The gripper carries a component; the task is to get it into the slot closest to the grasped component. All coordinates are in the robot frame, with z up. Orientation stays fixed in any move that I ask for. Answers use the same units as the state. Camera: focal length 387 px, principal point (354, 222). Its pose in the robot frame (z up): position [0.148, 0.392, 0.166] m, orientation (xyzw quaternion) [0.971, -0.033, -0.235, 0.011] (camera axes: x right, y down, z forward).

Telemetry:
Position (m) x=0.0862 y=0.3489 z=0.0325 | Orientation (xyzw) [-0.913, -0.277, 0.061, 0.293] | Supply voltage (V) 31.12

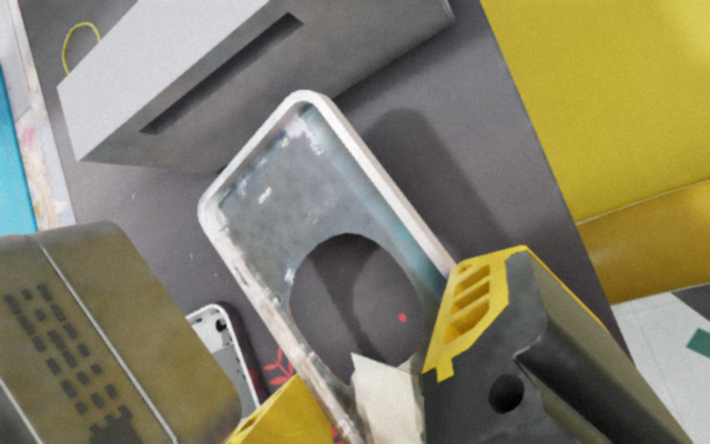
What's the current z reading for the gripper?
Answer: 0.0325
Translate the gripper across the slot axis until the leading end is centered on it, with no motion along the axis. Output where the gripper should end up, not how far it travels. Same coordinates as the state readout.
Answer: x=0.0938 y=0.3513 z=0.0497
